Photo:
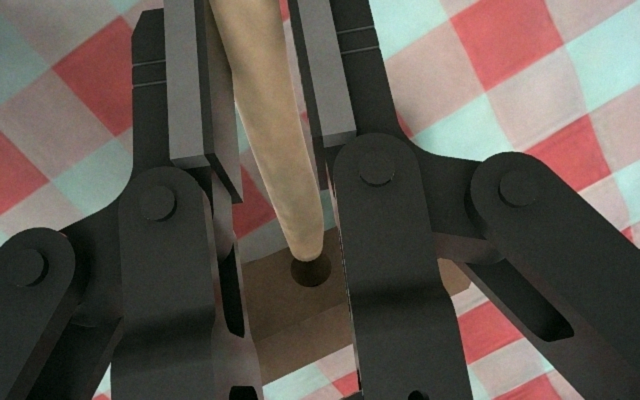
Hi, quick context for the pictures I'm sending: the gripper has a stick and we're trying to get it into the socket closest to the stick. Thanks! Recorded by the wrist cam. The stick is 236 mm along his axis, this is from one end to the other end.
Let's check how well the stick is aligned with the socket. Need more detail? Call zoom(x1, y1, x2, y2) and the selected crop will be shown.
zoom(230, 160, 380, 310)
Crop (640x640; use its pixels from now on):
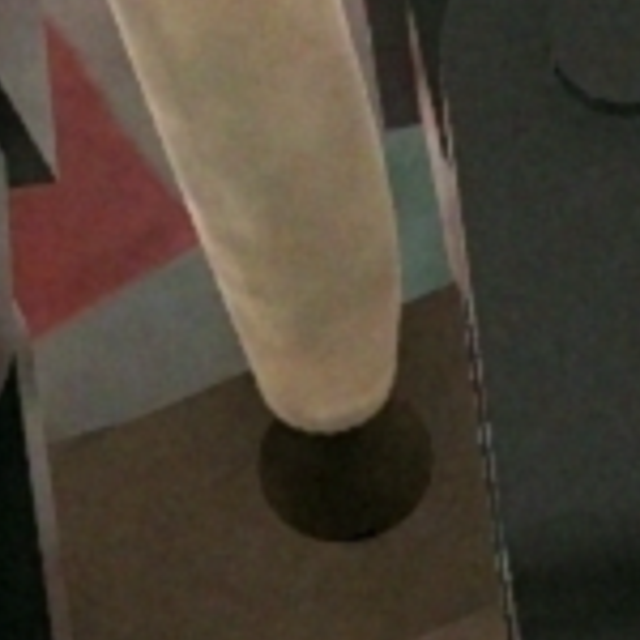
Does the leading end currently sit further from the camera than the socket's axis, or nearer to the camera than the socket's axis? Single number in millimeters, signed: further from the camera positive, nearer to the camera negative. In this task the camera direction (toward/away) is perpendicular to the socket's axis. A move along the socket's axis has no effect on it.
6.1
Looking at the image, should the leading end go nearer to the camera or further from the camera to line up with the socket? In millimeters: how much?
Nearer, 6.1 mm
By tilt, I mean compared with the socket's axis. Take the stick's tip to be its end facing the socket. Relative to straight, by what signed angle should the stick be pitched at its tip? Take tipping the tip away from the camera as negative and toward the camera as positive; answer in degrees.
+4°
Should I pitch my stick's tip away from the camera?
No.
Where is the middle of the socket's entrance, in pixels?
[345, 461]
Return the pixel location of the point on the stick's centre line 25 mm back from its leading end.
[300, 246]
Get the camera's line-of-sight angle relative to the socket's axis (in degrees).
26°
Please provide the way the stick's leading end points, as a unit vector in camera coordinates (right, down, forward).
[0.06, 0.47, 0.88]
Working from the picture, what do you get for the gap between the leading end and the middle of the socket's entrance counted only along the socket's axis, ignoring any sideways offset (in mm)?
6.6 mm
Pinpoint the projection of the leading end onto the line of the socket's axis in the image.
[339, 429]
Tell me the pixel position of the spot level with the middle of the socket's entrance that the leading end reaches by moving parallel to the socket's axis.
[333, 402]
